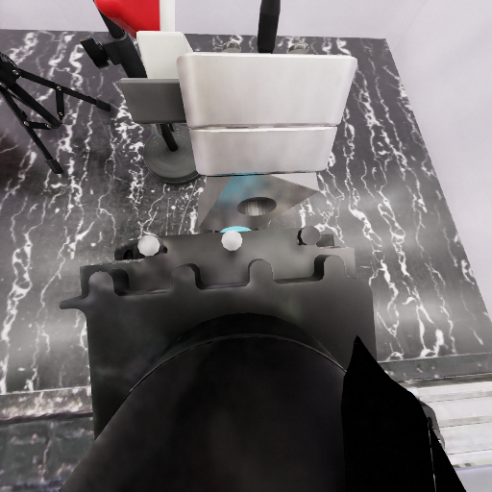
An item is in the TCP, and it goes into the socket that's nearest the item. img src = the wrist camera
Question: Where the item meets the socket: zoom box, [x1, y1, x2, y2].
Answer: [130, 140, 280, 290]
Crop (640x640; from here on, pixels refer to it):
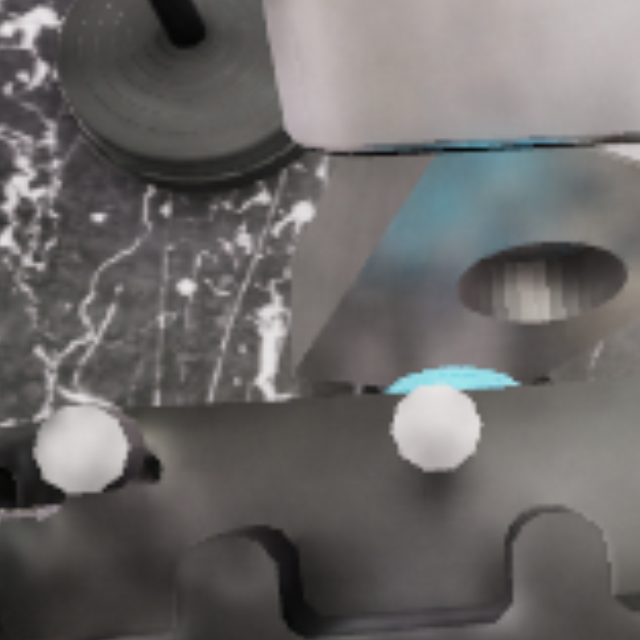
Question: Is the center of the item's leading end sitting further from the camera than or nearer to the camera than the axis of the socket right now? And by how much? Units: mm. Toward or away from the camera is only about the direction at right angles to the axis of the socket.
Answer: Can't tell exactly from this view: somewhere between 3.0 mm nearer and 7.0 mm further. A closer look or another angle would help.
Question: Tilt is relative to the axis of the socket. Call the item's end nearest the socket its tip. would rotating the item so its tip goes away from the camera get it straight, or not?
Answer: no
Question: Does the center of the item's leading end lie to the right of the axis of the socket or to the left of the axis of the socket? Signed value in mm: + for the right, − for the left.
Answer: -24.0
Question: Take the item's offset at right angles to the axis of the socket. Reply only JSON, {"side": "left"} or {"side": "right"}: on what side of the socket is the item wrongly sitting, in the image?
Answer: {"side": "left"}
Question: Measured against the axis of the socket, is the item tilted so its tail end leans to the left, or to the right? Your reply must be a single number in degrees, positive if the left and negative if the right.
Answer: -1
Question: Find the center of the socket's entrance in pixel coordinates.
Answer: (541, 286)
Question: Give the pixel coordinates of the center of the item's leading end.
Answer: (453, 394)
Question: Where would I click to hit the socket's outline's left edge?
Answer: (456, 292)
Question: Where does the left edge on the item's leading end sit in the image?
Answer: (384, 399)
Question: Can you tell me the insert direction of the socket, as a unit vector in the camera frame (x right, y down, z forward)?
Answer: [-0.06, -0.97, 0.22]
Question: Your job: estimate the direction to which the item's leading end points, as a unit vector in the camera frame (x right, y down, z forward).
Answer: [-0.07, -0.94, 0.35]
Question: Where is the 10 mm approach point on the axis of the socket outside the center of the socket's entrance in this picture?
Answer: (544, 323)
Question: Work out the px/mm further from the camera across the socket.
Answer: 1.8
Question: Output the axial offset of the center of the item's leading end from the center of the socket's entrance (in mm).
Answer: 26.7
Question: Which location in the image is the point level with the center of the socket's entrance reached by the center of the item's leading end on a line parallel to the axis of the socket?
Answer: (448, 295)
